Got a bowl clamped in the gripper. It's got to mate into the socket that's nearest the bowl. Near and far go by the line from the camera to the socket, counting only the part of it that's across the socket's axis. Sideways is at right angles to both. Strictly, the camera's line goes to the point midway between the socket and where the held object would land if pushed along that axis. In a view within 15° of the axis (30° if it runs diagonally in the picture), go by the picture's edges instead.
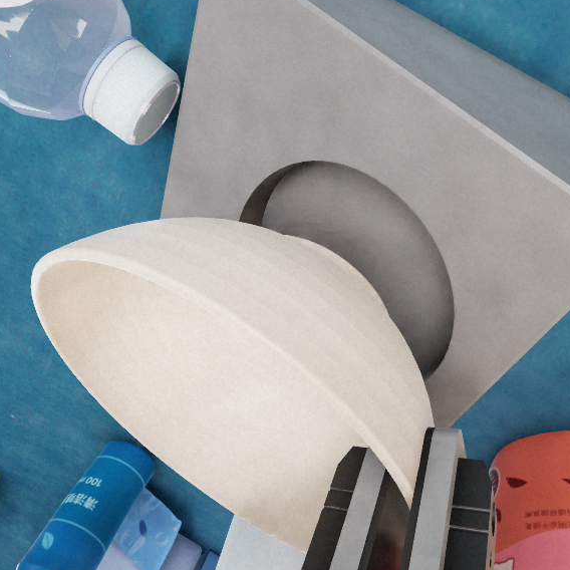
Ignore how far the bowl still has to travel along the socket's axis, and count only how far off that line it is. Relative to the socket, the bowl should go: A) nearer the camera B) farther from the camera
A
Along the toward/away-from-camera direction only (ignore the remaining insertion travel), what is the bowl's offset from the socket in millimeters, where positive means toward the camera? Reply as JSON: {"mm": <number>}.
{"mm": -0.8}
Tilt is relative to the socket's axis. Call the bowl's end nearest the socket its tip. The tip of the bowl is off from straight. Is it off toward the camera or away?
toward
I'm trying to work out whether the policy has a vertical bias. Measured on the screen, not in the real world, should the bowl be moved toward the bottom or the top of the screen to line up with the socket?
Top
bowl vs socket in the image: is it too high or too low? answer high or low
low
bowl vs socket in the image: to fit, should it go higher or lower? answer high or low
high
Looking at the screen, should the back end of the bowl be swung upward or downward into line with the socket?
upward
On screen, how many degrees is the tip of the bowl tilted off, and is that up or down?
14°, up
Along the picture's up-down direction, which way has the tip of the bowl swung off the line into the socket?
Upward
